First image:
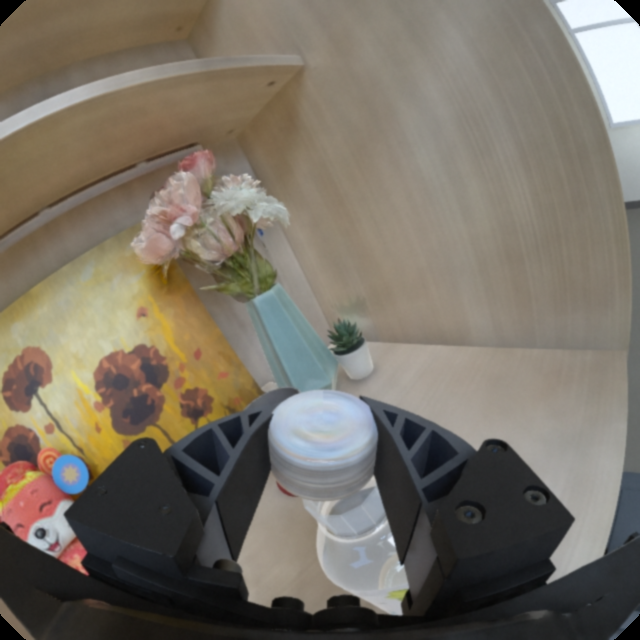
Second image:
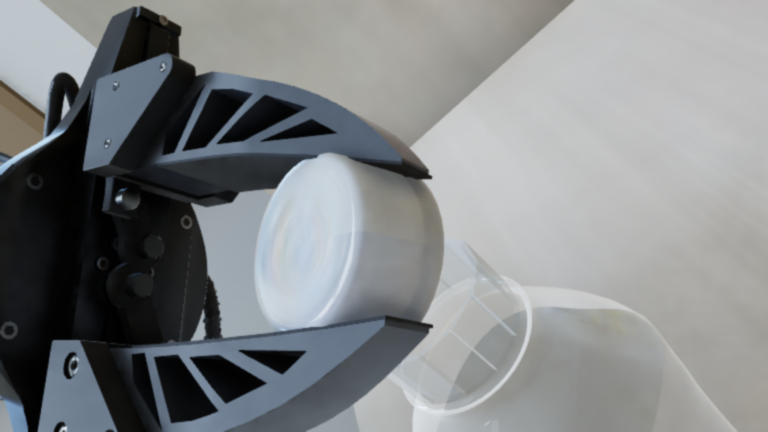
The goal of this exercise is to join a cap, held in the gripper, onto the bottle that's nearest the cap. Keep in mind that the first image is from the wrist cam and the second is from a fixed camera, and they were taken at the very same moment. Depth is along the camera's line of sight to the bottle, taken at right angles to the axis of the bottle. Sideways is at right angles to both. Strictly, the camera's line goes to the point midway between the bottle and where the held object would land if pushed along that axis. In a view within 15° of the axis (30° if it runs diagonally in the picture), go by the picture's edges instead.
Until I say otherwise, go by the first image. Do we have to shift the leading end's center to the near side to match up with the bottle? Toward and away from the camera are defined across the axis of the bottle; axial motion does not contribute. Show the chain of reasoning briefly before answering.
The first image: leading end at (323, 458), bottle at (339, 482)
The second image: leading end at (379, 260), bottle at (413, 299)
Let g be the gap along the axis, d the offset away from the first image's camera, and s the offset to the right in the first image
s ≈ 0.4 mm
In the first image it looks 11.3 mm out along the axis: 0.68 g + 0.74 d = 11.3
In the second image it looks 11.1 mm out along the axis: 0.82 g - 0.32 d - 0.47 s = 11.1
Solving: g = 14.5 mm, d = 1.9 mm
Answer: yes

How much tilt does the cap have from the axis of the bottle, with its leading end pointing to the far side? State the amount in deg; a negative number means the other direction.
13

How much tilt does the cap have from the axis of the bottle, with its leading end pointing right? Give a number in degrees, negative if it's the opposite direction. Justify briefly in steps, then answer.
Leading end at (323, 458)
20 mm back along its center line: (323, 421)
If it were straight, that would be at (299, 424)
The difference has a component of 20.9 px right
At about 2.86 px/mm, that's 20.9 / 2.86 = 7.3 mm
Its rear end leans asin(7.3 / 20) = 21° that way, so its leading end points left
Answer: -21
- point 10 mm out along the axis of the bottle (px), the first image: (329, 468)
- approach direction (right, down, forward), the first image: [0.43, 0.85, 0.32]
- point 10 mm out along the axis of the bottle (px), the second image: (385, 274)
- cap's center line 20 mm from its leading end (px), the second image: (304, 244)
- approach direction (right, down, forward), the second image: [0.64, 0.60, 0.48]
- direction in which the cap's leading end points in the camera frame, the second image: [0.76, 0.20, 0.62]
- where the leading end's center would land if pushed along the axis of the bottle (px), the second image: (420, 296)
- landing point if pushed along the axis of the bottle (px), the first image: (337, 479)
